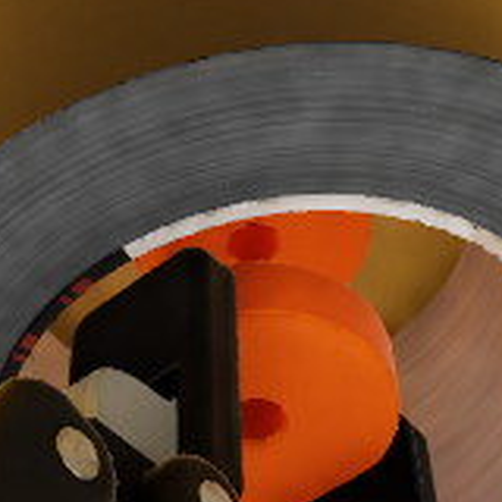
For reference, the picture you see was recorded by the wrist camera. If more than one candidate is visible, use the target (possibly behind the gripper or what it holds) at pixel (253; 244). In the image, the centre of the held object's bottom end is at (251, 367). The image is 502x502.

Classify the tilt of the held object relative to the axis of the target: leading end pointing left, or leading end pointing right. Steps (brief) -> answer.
Leading end at (251, 367)
10 mm back along its center line: (255, 422)
If it were straight, that would be at (262, 421)
The difference has a component of 7.1 px left
At about 8.06 px/mm, that's 7.1 / 8.06 = 0.9 mm
Its back end leans asin(0.9 / 10) = 5° that way, so its leading end points right
Final answer: right

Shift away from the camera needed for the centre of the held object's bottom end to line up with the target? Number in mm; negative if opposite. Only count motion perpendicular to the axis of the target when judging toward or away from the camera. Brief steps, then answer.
Leading end at (251, 367), target at (253, 244)
Gap along the axis ≈ 34.2 mm
Pushed straight on, it lands at (221, 210)
Its miss has a component of 39.8 px towards the camera
Scale that way ≈ 5.3 px/mm
Offset = 39.8 / 5.3 = 7.5 mm
Final answer: 7.5

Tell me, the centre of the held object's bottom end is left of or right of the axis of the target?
left

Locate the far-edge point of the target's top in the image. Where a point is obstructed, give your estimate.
(270, 331)

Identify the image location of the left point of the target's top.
(136, 269)

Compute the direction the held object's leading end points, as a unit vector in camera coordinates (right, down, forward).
[0.02, -0.67, 0.74]
